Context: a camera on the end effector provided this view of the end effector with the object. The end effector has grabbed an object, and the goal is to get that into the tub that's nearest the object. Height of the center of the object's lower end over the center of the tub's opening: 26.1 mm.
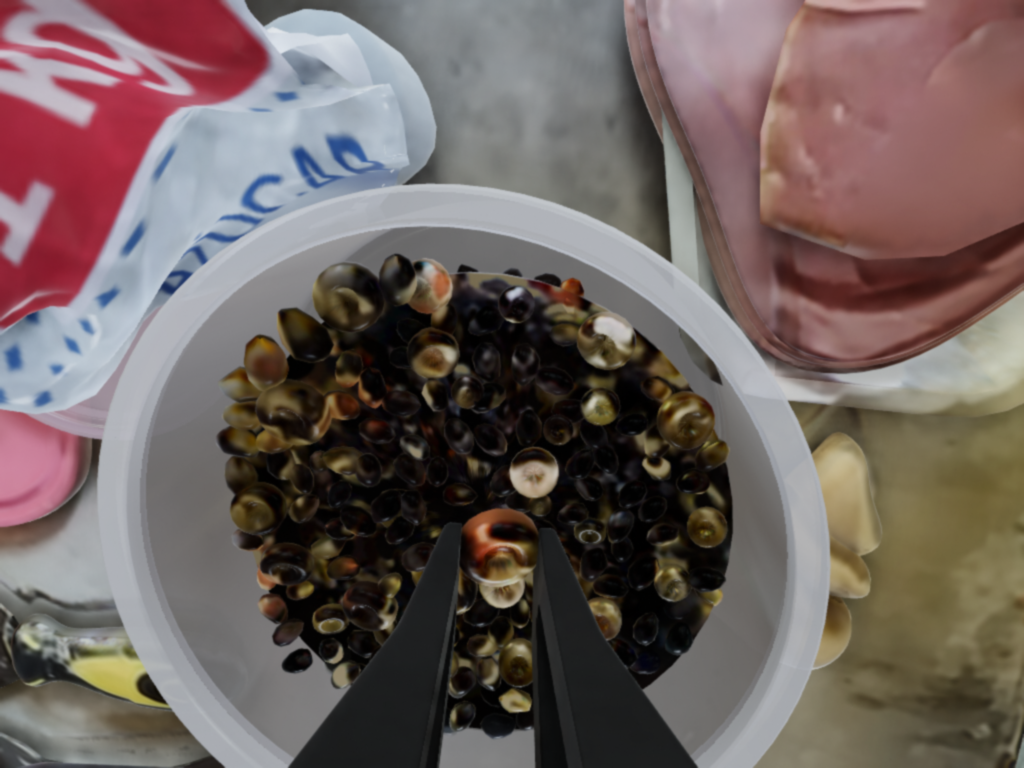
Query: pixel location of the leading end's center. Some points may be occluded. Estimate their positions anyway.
(496, 534)

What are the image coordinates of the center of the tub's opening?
(442, 576)

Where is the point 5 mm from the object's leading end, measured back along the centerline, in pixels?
(499, 551)

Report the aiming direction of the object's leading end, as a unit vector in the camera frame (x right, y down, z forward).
[-0.13, -0.55, 0.83]

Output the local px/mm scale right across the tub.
3.8

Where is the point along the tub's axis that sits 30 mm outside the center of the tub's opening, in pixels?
(413, 645)

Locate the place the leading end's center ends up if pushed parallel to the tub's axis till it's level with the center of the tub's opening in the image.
(511, 486)

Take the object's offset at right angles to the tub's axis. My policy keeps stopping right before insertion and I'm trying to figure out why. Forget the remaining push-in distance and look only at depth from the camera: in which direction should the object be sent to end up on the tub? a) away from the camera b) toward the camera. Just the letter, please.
a

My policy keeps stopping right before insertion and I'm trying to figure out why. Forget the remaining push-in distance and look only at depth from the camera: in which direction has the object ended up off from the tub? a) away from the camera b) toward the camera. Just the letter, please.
b

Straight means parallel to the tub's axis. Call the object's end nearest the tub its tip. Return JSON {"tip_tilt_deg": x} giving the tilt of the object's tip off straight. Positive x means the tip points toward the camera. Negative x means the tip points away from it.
{"tip_tilt_deg": 13.2}

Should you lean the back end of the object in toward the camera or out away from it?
toward

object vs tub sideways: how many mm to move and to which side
8.3 mm, left

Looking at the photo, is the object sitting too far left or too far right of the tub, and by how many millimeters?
Too far right, 8.3 mm

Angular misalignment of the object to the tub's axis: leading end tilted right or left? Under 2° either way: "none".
Left

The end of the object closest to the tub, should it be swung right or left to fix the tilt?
It should be swung right.
